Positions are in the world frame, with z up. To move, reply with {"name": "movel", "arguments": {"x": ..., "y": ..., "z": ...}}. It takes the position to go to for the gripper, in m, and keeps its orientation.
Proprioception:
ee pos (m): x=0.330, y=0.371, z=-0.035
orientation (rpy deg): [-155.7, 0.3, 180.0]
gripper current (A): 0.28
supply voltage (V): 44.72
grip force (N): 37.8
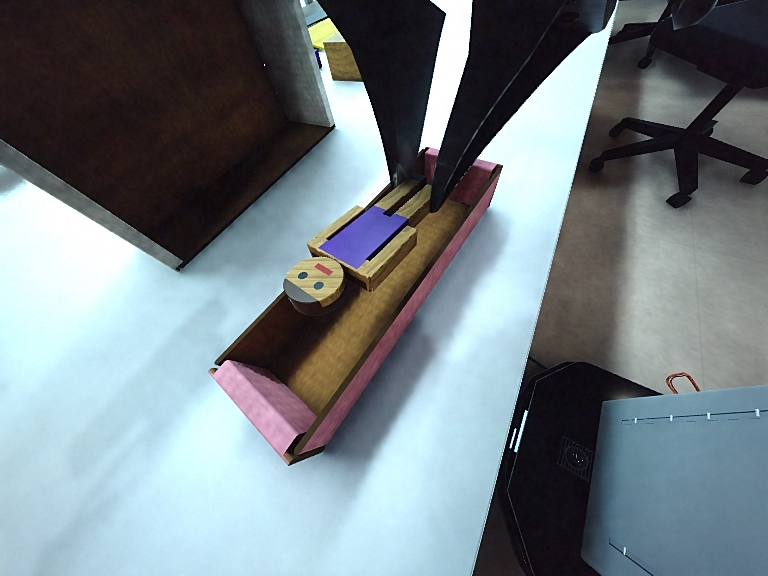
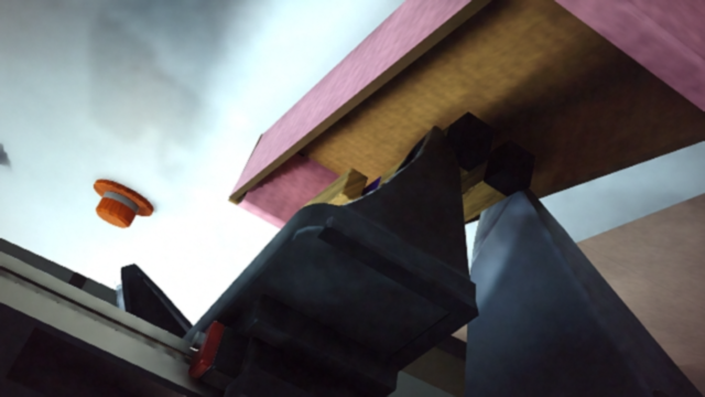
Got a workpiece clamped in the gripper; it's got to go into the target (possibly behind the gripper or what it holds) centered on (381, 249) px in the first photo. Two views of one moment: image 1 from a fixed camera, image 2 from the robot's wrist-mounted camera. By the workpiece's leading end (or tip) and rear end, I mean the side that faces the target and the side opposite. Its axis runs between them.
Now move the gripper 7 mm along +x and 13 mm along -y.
{"name": "movel", "arguments": {"x": 0.337, "y": 0.358, "z": -0.035}}
